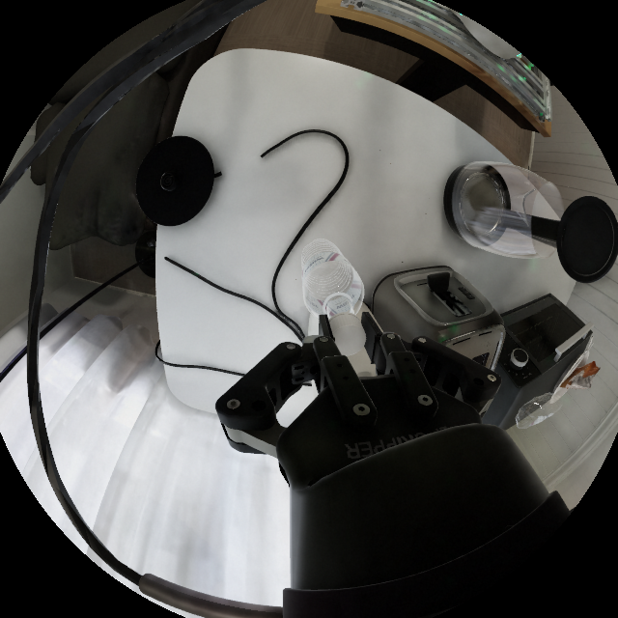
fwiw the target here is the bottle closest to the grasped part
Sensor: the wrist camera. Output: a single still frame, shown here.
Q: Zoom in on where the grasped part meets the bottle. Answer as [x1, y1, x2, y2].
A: [300, 270, 400, 370]
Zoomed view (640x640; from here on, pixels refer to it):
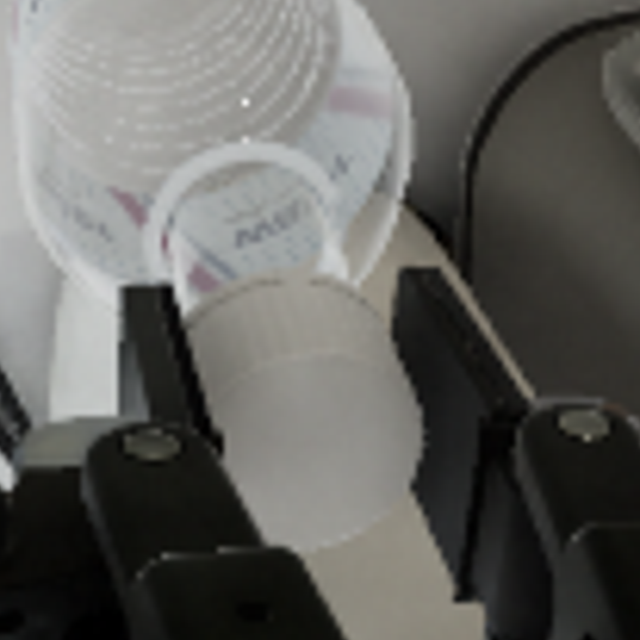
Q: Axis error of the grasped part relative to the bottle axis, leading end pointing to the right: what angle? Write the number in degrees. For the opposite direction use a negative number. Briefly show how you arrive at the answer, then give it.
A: Leading end at (277, 370)
10 mm back along its center line: (292, 417)
If it were straight, that would be at (292, 418)
The difference has a component of 0.4 px to the right
At about 8.88 px/mm, that's 0.4 / 8.88 = 0.0 mm
Its tail end leans asin(0.0 / 10) = 0° that way
Answer: 0
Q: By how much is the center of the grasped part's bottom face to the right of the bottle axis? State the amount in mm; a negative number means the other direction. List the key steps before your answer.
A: Leading end at (277, 370), bottle at (266, 296)
Gap along the axis ≈ 19.2 mm
Pushed straight on, it lands at (251, 290)
Its miss has a component of 12.5 px to the left
Scale that way ≈ 7.71 px/mm
Offset = 12.5 / 7.71 = 1.6 mm
Answer: -1.6
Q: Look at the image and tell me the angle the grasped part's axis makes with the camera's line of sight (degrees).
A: 34°
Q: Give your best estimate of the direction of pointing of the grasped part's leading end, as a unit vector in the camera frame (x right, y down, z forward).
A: [-0.05, -0.46, 0.89]
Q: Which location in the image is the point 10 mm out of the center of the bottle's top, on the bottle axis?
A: (280, 336)
